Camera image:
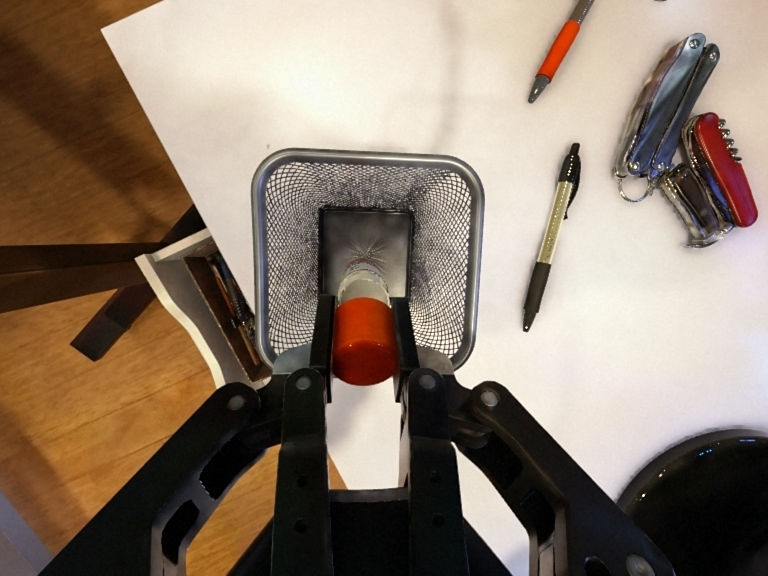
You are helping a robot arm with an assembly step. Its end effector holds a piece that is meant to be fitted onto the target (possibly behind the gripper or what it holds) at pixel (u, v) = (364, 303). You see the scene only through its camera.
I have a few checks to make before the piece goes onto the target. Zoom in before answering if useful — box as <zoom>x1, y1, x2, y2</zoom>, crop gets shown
<zoom>290, 230, 440, 380</zoom>
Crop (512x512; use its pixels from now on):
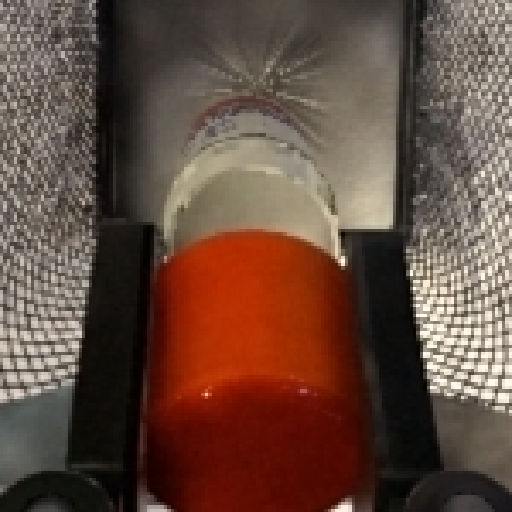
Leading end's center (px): (251, 310)
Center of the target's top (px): (253, 251)
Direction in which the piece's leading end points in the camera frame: [-0.06, -0.62, 0.78]
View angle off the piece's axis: 44°
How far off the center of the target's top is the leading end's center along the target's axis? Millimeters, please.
Can't tell exactly when looking along the axis: roughly 4 to 21 mm. A look from the side would help.
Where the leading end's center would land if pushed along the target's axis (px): (250, 289)
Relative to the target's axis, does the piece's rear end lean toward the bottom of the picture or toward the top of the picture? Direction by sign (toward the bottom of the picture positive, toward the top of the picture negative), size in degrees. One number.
29
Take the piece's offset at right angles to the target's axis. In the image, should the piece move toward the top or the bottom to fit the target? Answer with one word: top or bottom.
top
